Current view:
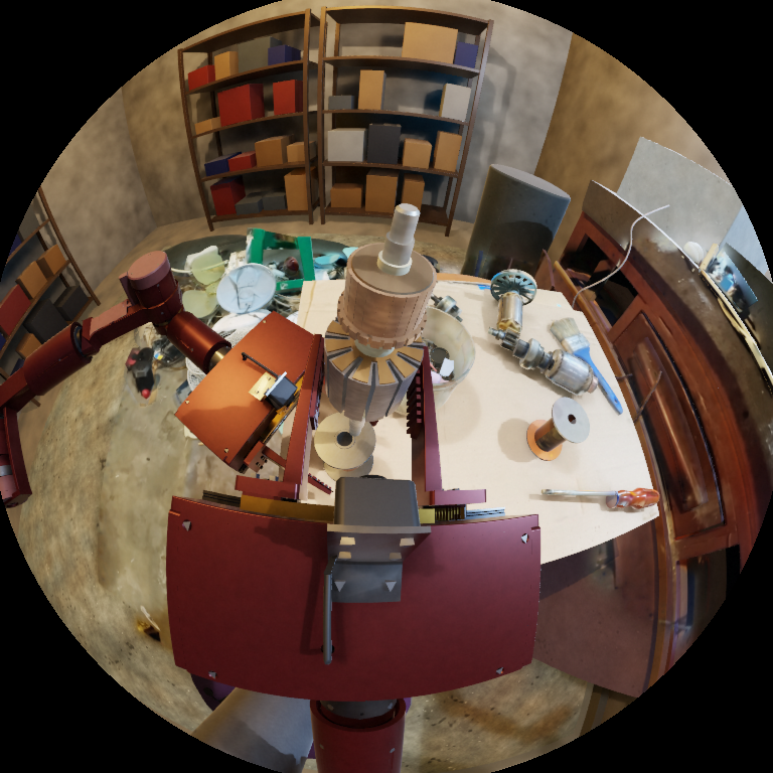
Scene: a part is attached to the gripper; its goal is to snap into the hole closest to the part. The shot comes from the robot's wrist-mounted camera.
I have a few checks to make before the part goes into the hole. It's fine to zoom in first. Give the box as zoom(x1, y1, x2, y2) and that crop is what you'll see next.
zoom(310, 370, 420, 480)
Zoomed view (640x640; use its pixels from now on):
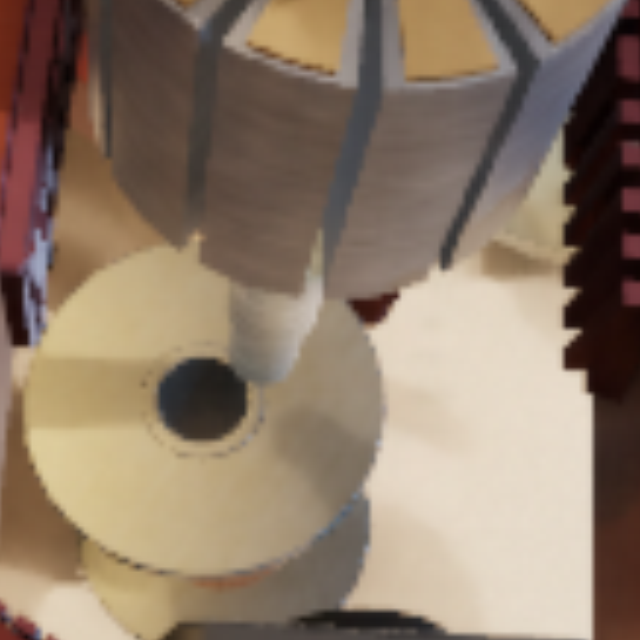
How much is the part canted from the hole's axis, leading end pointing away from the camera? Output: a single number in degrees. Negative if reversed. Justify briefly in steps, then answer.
If it were straight, the part would be seen about 23° from end-on
It's seen about 20° from end-on
Its back end leans 23 - 20 = 3° nearer to the camera, so its leading end points further from the camera
So: 3
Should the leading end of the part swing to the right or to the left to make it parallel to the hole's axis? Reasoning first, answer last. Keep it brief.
Leading end at (260, 354)
50 mm back along its center line: (292, 209)
If it were straight, that would be at (250, 185)
The difference has a component of 39.3 px to the right
At about 8.67 px/mm, that's 39.3 / 8.67 = 4.5 mm
Its back end leans asin(4.5 / 50) = 5° that way, so its leading end points to the left
So: right
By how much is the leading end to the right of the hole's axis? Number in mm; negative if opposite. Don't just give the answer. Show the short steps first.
Leading end at (260, 354), hole at (202, 399)
Gap along the axis ≈ 14.9 mm
Pushed straight in, it lands at (263, 393)
Its miss has a component of 61.1 px to the right
Scale that way ≈ 6.6 px/mm
Offset = 61.1 / 6.6 = 9.3 mm
So: 9.3
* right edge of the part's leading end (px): (295, 352)
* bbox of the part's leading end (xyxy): [226, 322, 295, 387]
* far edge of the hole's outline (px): (198, 357)
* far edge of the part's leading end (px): (257, 322)
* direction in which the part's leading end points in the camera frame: [-0.18, 0.48, 0.86]
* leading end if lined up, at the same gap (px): (196, 361)
